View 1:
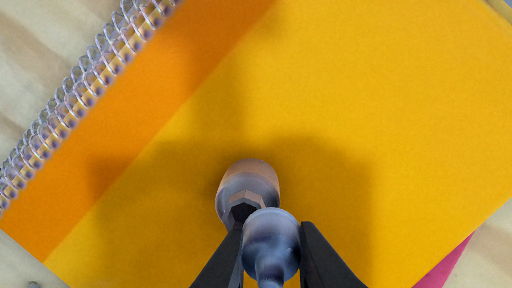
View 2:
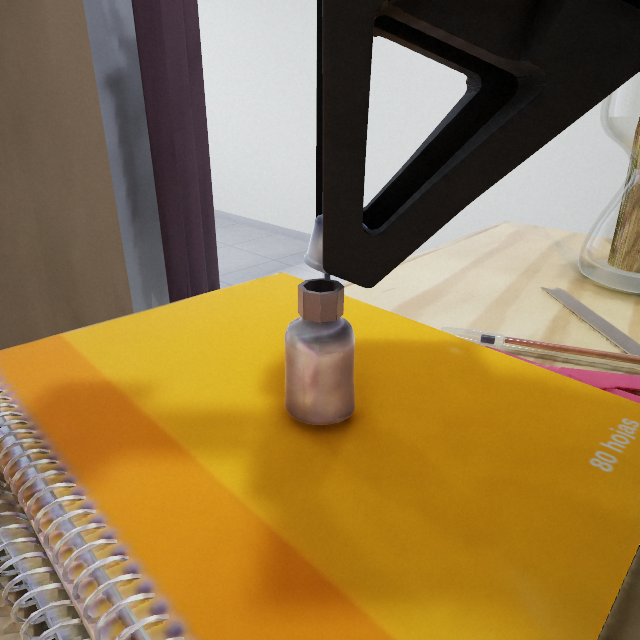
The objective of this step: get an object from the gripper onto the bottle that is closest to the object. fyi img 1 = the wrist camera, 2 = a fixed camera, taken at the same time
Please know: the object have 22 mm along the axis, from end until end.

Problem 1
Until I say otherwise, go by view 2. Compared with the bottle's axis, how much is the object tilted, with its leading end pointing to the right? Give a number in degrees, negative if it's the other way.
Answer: -12
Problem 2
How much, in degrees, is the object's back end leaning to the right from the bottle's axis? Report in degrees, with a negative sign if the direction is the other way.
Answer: 12
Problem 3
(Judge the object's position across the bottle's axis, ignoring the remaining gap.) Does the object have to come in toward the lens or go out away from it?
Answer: in
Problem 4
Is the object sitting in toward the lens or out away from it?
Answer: out
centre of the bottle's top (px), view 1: [243, 218]
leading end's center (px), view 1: [272, 232]
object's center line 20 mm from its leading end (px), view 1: [271, 280]
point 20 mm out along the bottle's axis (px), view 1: [237, 246]
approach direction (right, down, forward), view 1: [0.05, -0.16, 0.99]
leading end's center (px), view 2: [332, 266]
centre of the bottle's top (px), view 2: [320, 285]
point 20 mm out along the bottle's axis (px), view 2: [321, 213]
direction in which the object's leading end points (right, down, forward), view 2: [-0.22, 0.88, 0.42]
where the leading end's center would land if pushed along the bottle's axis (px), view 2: [332, 276]
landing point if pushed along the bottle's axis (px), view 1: [272, 228]
